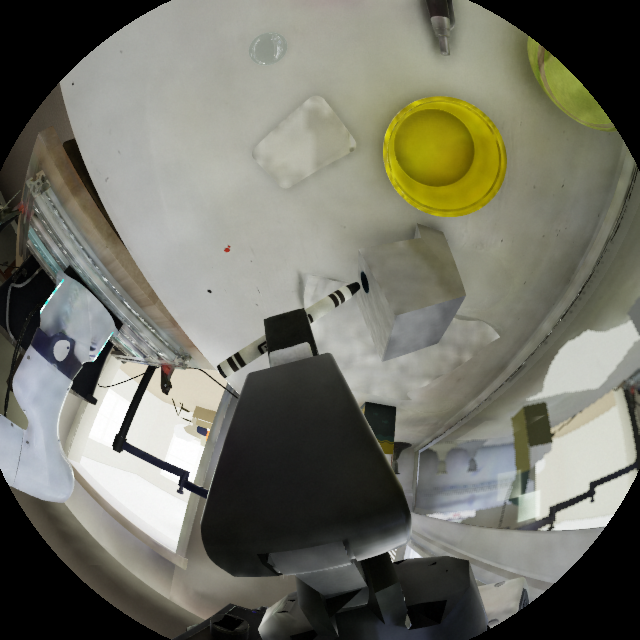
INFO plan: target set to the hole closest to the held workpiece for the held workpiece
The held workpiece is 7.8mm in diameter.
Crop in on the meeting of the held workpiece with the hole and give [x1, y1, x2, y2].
[290, 240, 390, 340]
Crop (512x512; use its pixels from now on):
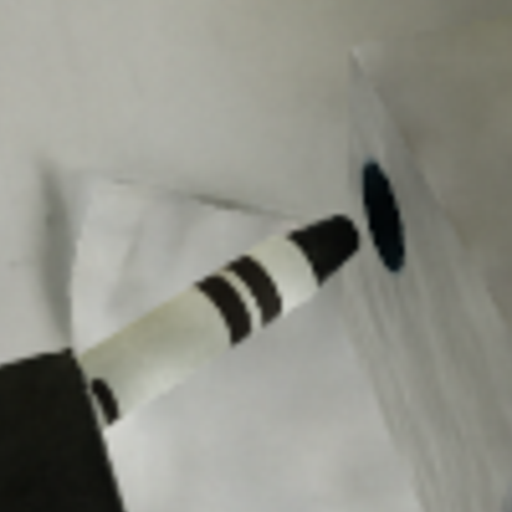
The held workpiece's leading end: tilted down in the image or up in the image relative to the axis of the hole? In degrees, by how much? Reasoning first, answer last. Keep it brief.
Leading end at x=350, y=230
30 mm back along its center line: x=135, y=364
If it were straight, that would be at x=90, y=294
The difference has a component of 76.4 px down in the image
At about 9.42 px/mm, that's 76.4 / 9.42 = 8.1 mm
Its back end leans asin(8.1 / 30) = 16° that way, so its leading end points up in the image
Final answer: Up, 16 degrees
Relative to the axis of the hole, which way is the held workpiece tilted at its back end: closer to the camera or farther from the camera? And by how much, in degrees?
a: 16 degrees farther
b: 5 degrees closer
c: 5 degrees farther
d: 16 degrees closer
d
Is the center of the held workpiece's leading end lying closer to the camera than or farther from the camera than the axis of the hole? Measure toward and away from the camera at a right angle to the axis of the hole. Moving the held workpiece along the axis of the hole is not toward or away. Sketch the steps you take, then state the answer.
Leading end at x=350, y=230, hole at x=382, y=216
Gap along the axis ≈ 2.5 mm
Pushed straight in, it lands at x=371, y=225
Its miss has a component of 12.8 px farther from the camera
Scale that way ≈ 2.5 px/mm
Offset = 12.8 / 2.5 = 5.1 mm
Final answer: Farther
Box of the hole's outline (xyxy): [362, 160, 403, 273]
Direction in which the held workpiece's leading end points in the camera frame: [0.80, -0.52, 0.31]
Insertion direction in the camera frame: [0.96, -0.25, 0.07]
